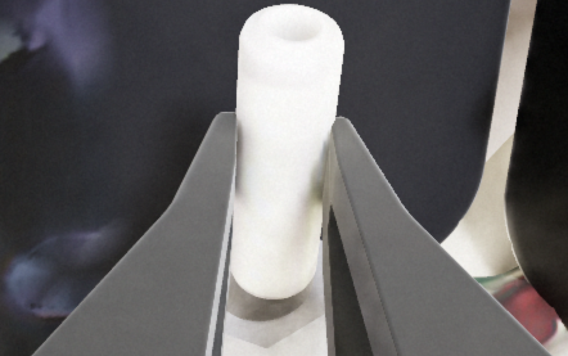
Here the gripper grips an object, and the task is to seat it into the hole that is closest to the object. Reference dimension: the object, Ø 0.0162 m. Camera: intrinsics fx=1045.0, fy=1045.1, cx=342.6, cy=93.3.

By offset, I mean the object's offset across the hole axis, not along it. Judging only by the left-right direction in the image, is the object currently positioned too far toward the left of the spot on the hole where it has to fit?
No
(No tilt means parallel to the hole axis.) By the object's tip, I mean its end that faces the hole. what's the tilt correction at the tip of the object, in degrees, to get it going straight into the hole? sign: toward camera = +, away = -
+2°
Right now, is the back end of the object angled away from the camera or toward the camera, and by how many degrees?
Toward the camera, 2 degrees
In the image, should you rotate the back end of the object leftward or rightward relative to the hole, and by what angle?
Leftward, 10°
